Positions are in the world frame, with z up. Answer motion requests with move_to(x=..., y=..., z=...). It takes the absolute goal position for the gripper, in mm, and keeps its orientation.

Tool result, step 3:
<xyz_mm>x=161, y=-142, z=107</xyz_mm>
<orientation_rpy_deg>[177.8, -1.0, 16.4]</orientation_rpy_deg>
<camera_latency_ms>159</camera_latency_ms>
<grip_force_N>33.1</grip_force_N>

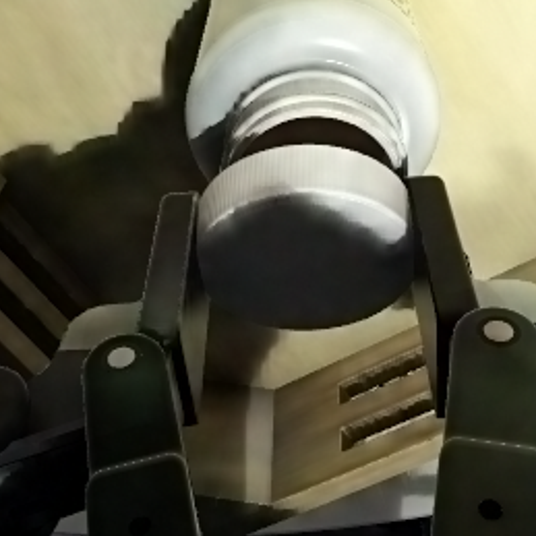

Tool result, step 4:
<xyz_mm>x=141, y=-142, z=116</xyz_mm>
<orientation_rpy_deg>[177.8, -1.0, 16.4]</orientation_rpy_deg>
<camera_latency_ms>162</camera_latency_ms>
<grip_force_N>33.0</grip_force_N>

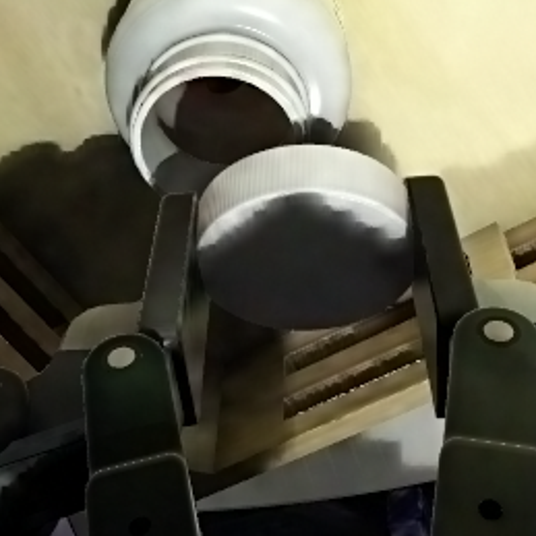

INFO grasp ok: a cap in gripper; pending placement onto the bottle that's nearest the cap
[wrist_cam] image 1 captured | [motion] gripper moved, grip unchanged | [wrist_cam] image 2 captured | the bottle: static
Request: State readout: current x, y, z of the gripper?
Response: x=141, y=-142, z=116

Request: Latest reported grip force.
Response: 33.0 N
